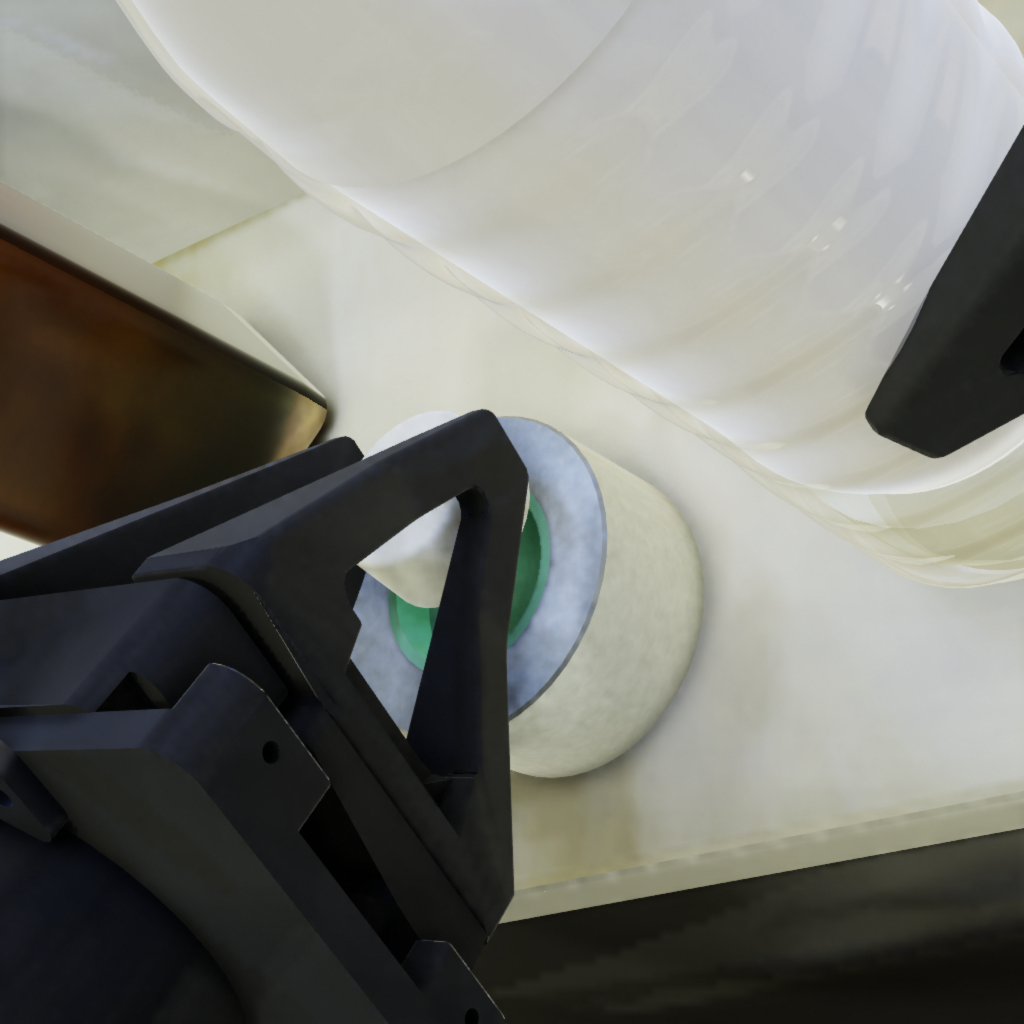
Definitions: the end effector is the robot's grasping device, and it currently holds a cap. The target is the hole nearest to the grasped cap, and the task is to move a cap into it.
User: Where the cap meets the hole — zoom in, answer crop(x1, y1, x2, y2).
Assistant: crop(240, 310, 690, 760)
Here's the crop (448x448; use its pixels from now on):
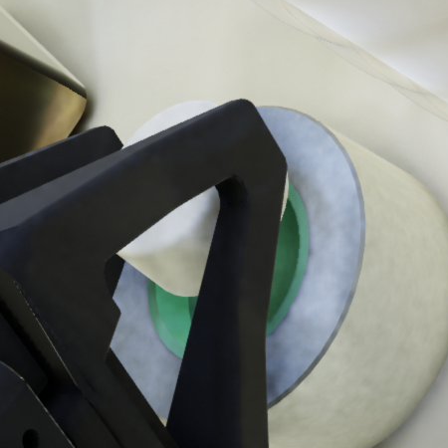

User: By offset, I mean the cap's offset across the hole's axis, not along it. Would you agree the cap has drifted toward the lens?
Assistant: Yes

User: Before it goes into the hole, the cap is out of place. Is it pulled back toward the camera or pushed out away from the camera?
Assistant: Pulled back

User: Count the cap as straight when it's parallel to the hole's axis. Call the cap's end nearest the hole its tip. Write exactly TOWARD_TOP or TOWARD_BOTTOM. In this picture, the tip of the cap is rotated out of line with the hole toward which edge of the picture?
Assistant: TOWARD_BOTTOM

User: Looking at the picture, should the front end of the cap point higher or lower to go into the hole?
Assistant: higher

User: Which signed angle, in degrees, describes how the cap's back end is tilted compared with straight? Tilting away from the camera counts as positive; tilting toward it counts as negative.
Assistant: +6°

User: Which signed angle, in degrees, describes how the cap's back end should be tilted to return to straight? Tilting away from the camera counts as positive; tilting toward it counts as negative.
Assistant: -6°

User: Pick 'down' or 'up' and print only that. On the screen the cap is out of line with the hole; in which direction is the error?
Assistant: up

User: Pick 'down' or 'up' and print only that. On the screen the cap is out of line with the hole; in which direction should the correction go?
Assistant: down

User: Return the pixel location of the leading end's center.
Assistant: (217, 217)

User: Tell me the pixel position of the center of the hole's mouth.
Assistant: (225, 262)

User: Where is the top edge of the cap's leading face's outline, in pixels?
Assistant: (265, 143)

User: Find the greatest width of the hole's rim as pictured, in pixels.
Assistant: 187 px

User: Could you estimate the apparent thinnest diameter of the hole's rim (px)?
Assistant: 132 px

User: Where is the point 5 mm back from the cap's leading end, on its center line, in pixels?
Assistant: (199, 203)

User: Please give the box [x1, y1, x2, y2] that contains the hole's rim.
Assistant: [155, 174, 299, 353]

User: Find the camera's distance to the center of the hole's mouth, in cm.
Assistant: 28.8 cm

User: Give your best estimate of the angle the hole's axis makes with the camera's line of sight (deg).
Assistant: 45 degrees

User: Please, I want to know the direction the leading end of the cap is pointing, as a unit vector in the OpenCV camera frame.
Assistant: [0.60, 0.49, 0.63]

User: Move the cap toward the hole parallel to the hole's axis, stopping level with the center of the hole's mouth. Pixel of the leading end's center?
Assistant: (248, 232)

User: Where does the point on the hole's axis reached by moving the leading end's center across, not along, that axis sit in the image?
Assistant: (194, 248)

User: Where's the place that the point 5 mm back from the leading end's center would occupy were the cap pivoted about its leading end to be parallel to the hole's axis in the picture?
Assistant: (198, 208)
